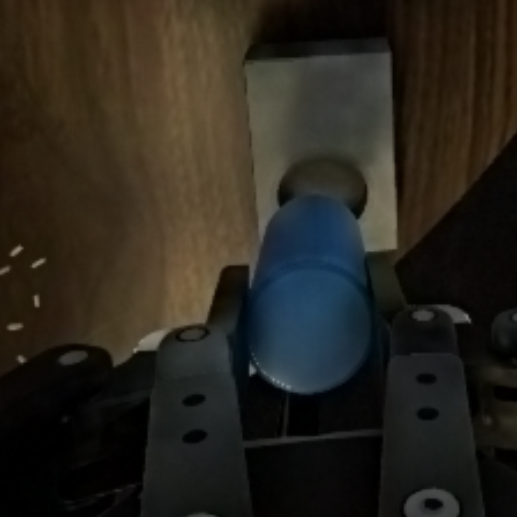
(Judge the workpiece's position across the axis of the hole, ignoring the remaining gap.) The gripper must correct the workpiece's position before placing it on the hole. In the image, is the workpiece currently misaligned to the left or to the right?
To the left
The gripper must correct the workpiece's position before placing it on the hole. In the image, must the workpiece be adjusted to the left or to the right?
To the right
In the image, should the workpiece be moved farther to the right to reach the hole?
Yes
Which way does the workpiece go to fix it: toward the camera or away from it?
Toward the camera, 2.3 mm.
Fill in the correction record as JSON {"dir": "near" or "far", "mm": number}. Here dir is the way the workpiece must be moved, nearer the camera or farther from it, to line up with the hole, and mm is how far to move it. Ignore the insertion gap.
{"dir": "near", "mm": 2.3}
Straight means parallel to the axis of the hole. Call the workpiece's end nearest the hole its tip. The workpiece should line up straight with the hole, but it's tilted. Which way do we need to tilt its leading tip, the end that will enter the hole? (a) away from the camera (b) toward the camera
b
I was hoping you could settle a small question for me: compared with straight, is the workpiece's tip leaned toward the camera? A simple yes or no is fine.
No
